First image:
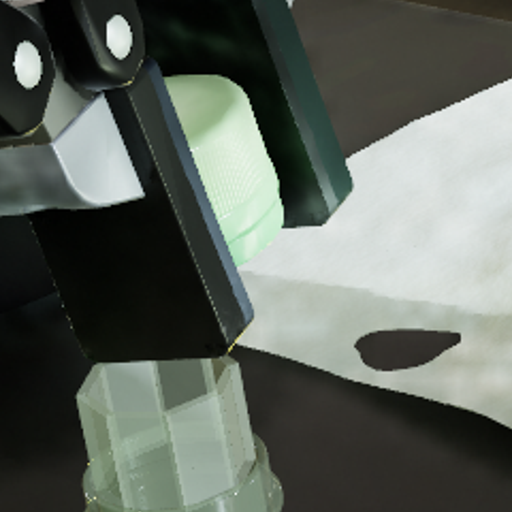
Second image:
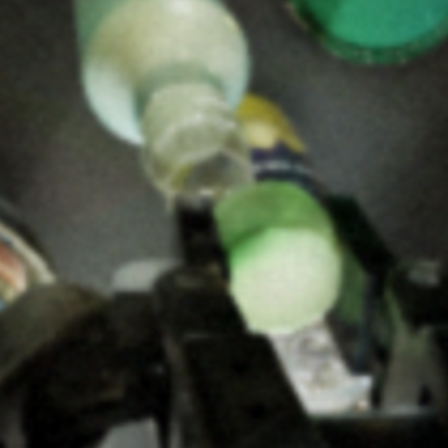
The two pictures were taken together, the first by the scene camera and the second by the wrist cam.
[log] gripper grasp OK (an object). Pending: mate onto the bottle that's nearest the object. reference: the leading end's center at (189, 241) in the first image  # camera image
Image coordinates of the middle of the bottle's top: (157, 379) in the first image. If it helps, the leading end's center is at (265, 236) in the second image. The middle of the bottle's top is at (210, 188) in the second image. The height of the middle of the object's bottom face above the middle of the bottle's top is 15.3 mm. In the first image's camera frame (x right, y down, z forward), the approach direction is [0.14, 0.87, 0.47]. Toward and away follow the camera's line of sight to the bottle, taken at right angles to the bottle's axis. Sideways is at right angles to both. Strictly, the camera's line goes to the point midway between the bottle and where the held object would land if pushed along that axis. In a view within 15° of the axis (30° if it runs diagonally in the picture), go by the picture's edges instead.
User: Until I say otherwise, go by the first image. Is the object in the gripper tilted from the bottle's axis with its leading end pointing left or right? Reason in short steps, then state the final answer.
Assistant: Leading end at (189, 241)
10 mm back along its center line: (165, 173)
If it were straight, that would be at (175, 170)
The difference has a component of 10.1 px left
At about 8.03 px/mm, that's 10.1 / 8.03 = 1.3 mm
Its rear end leans asin(1.3 / 10) = 7° that way, so its leading end points right
Answer: Right
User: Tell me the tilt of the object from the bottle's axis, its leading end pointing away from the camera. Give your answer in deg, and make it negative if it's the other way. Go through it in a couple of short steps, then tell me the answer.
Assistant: If it were straight, the object would be seen about 65° from end-on
It's seen about 65° from end-on
Its rear end leans 65 - 65 = 0°
Answer: 0
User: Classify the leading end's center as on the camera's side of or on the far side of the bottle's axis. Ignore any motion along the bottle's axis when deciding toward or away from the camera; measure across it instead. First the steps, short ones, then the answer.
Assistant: The first image: leading end at (189, 241), bottle at (157, 379)
The second image: leading end at (265, 236), bottle at (210, 188)
Let g be the gap along the axis, d the offset away from the first image's camera, and s the offset to the right in the first image
s ≈ 7.2 mm
In the first image it looks 16.2 mm out along the axis: 0.89 g + 0.46 d = 16.2
In the second image it looks 7.2 mm across the axis (right is positive): 0.98 d + 0.22 s = 7.2
Solving: g = 15.2 mm, d = 5.7 mm
Answer: Far side
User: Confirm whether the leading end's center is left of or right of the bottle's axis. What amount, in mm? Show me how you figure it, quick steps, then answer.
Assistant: Leading end at (189, 241), bottle at (157, 379)
Gap along the axis ≈ 15.3 mm
Pushed straight on, it lands at (209, 348)
Its miss has a component of 57.0 px right
Scale that way ≈ 7.89 px/mm
Offset = 57.0 / 7.89 = 7.2 mm
Answer: Right, 7.2 mm
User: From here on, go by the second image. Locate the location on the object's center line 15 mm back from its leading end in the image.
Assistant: (278, 273)
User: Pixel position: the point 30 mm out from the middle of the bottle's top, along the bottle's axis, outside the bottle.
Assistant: (239, 269)
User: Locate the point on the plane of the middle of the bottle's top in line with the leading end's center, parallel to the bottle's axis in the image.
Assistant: (248, 198)
